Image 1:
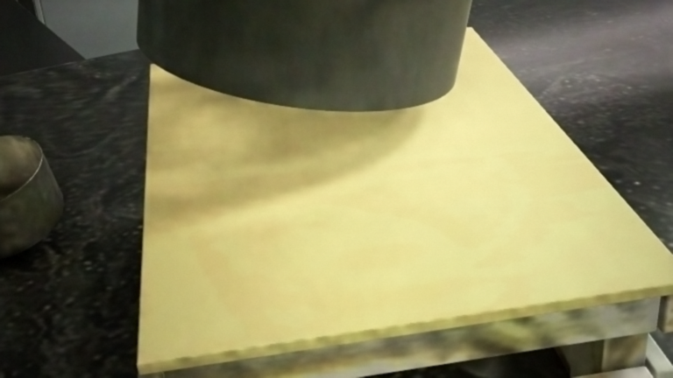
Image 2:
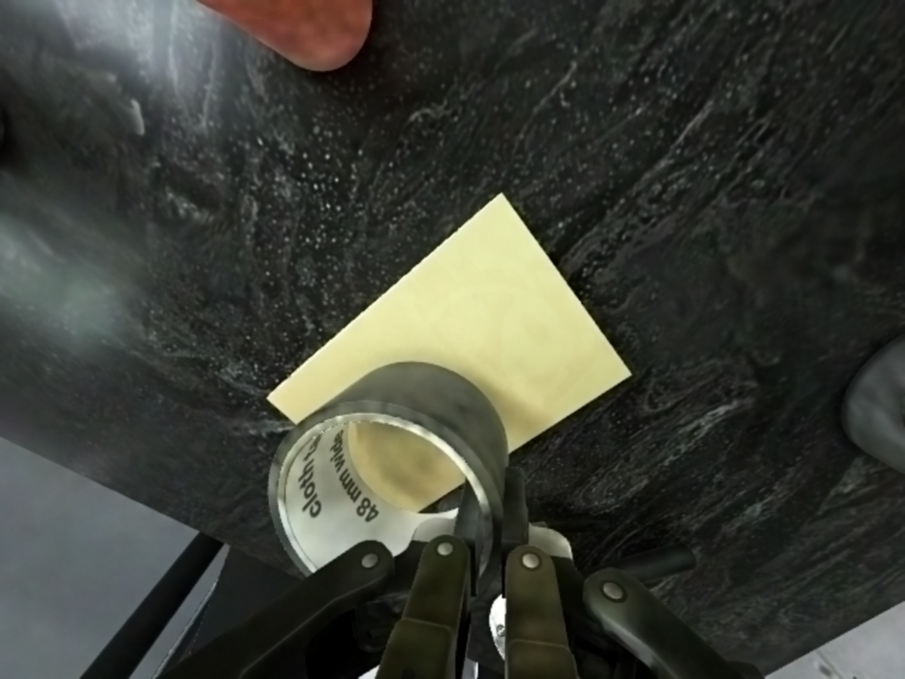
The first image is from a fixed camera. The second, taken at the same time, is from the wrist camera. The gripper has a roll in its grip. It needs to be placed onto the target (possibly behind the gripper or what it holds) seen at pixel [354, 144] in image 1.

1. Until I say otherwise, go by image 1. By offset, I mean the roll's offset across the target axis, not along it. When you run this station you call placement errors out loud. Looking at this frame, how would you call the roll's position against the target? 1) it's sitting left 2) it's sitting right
1
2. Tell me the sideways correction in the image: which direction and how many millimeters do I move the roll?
Right, 13 mm
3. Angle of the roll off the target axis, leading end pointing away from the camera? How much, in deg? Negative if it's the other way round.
-3.7
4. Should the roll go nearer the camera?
Yes
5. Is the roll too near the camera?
No
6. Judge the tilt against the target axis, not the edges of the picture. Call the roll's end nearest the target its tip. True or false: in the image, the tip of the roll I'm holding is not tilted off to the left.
False
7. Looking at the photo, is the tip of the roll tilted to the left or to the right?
To the left.
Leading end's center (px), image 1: [298, 53]
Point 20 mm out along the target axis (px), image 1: [349, 73]
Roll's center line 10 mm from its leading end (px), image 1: [302, 18]
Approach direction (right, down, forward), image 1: [0.07, 0.87, 0.49]
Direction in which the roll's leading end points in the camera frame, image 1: [-0.14, 0.89, 0.42]
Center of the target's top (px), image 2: [444, 387]
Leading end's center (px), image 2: [417, 447]
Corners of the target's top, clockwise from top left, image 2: [263, 399], [501, 191], [633, 374], [405, 521]
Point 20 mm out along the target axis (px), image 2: [443, 407]
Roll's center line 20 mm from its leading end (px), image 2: [405, 471]
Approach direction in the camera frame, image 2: [0.01, -0.34, 0.94]
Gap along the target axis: 17 mm
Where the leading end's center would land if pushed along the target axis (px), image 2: [421, 426]
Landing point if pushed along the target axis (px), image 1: [303, 110]
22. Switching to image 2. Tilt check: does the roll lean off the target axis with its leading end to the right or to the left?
Right
